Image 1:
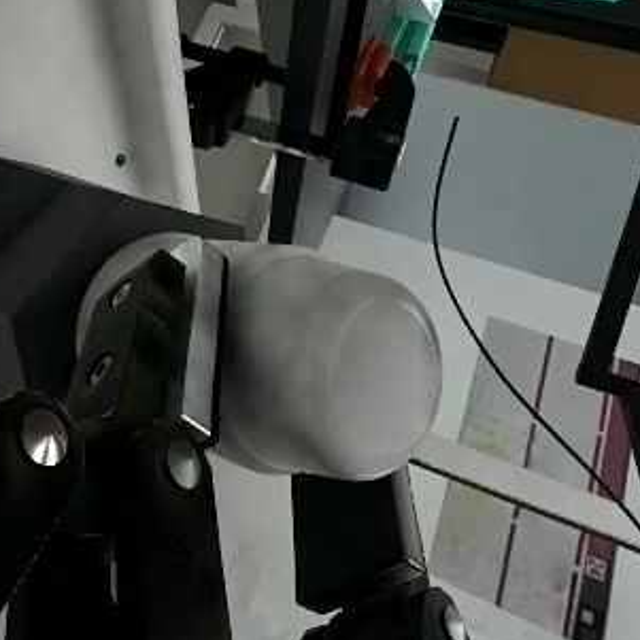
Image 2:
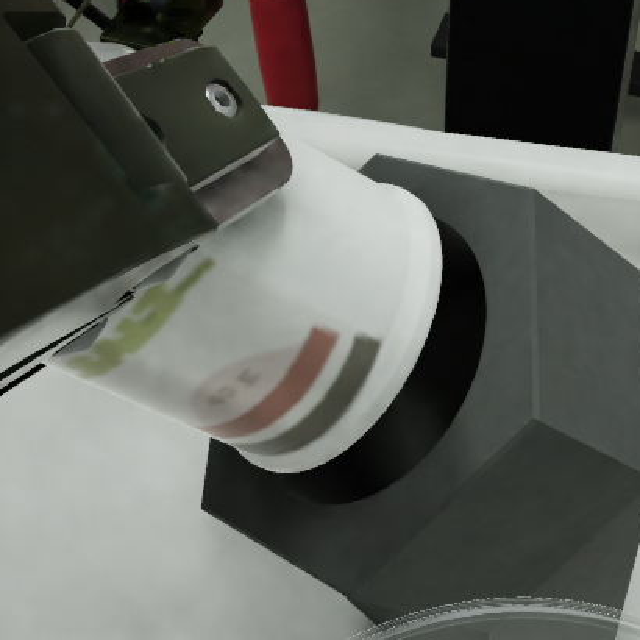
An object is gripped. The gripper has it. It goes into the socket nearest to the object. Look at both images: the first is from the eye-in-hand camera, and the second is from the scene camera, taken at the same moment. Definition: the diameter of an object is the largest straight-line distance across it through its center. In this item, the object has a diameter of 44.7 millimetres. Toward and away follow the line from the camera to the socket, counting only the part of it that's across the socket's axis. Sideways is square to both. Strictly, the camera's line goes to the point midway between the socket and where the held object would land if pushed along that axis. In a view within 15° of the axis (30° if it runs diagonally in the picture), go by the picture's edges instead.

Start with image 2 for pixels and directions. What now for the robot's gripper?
Tilt the object's rear end 10° nearer to the camera, pivoting on its leading end. Move the object 1.6 mm toward the bottom of the picture and 2.7 mm nearer to the camera. Then guide it straight in.
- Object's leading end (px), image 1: (167, 330)
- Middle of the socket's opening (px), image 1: (154, 338)
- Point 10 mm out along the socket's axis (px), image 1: (176, 350)
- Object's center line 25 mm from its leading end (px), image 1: (224, 342)
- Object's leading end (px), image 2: (338, 326)
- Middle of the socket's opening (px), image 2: (361, 350)
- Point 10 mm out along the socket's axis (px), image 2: (315, 327)
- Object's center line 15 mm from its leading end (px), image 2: (255, 286)
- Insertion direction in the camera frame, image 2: [0.51, 0.43, 0.75]
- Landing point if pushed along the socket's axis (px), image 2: (355, 335)
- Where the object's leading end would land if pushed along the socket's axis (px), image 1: (159, 325)
